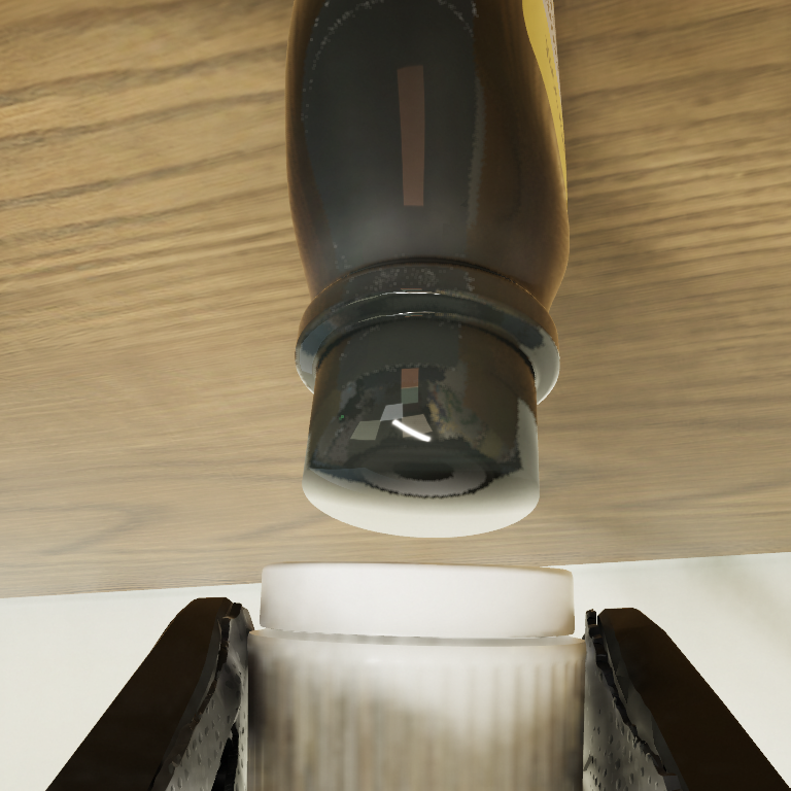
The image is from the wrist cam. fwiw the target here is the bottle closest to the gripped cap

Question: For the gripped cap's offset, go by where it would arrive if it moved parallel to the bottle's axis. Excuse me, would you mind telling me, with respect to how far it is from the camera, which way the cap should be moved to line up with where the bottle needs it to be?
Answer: Farther from the camera
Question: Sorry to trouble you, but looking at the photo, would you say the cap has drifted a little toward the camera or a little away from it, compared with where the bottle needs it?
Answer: toward
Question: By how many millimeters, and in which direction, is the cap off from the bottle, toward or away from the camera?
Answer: 2 mm toward the camera
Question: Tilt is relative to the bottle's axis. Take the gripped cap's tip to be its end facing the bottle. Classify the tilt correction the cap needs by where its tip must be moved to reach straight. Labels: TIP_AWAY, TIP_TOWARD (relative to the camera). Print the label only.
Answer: TIP_AWAY
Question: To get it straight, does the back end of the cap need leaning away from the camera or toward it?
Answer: Toward the camera
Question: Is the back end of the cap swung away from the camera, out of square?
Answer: Yes
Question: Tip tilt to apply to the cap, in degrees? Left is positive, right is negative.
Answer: -2°
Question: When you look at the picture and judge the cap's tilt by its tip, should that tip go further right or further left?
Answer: The tip should go further right.
